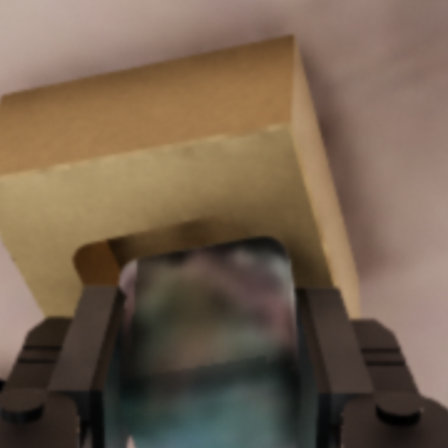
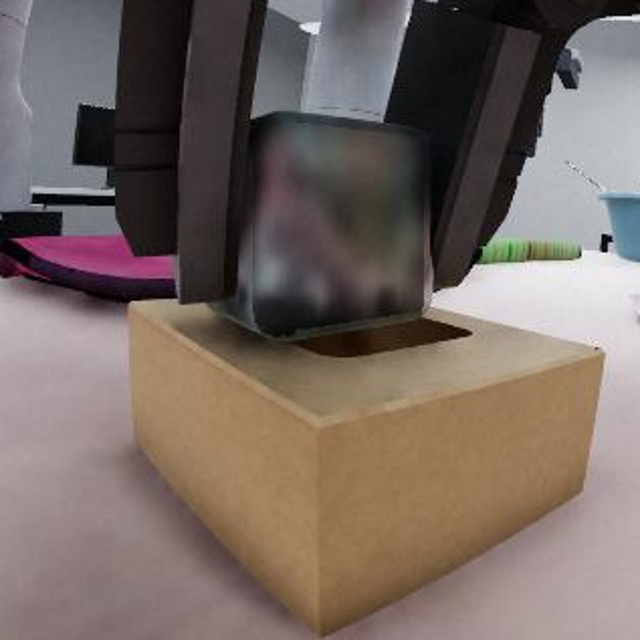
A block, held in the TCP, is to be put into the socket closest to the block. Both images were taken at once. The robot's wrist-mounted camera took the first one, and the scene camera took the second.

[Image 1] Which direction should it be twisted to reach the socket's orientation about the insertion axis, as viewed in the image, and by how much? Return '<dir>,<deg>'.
counterclockwise,5

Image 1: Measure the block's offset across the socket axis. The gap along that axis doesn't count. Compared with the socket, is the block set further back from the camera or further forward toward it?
Further forward

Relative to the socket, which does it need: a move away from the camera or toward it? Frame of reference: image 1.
away

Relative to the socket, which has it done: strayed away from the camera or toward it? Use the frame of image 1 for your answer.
toward

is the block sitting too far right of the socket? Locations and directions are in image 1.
yes

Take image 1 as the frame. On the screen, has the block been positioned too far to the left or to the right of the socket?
It has been positioned too far to the right.

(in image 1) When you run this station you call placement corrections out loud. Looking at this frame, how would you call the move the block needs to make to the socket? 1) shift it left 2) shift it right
1

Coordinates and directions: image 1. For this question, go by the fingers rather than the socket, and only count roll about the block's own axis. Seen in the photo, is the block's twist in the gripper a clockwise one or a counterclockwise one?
It's a counterclockwise twist.

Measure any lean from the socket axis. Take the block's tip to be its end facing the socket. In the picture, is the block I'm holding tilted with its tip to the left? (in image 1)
Yes

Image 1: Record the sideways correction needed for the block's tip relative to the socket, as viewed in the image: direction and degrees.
Right, 4°

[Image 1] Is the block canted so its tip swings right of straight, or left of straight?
Left
